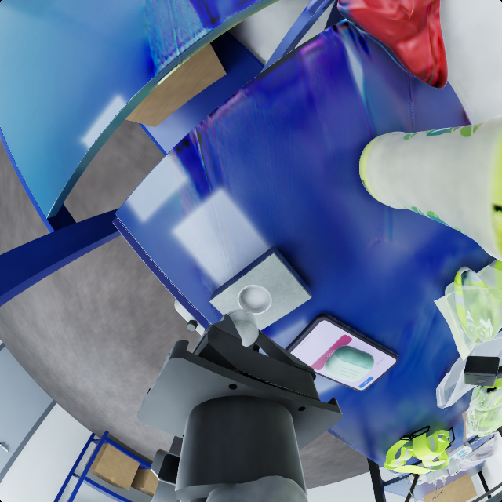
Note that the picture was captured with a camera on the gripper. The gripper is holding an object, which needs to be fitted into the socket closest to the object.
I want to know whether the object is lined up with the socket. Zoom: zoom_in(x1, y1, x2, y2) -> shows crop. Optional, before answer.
zoom_in(190, 270, 290, 370)
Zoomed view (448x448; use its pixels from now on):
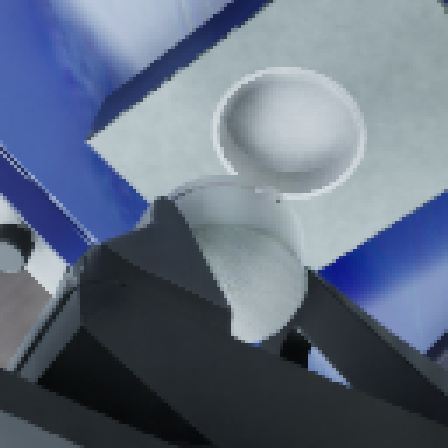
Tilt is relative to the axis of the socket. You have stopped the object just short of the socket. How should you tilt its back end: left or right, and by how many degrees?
Left, 7°
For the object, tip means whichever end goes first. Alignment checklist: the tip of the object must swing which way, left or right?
right
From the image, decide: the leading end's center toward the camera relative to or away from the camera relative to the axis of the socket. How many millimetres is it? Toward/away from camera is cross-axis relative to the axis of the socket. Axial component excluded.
6.4 mm away
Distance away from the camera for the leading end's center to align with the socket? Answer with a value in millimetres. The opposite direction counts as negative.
-6.4
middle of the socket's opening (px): [288, 135]
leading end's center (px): [225, 239]
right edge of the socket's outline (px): [358, 147]
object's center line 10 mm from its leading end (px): [225, 269]
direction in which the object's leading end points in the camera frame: [-0.03, -0.32, 0.95]
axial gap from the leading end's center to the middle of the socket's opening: 33.7 mm
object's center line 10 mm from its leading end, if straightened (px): [219, 270]
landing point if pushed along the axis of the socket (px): [244, 151]
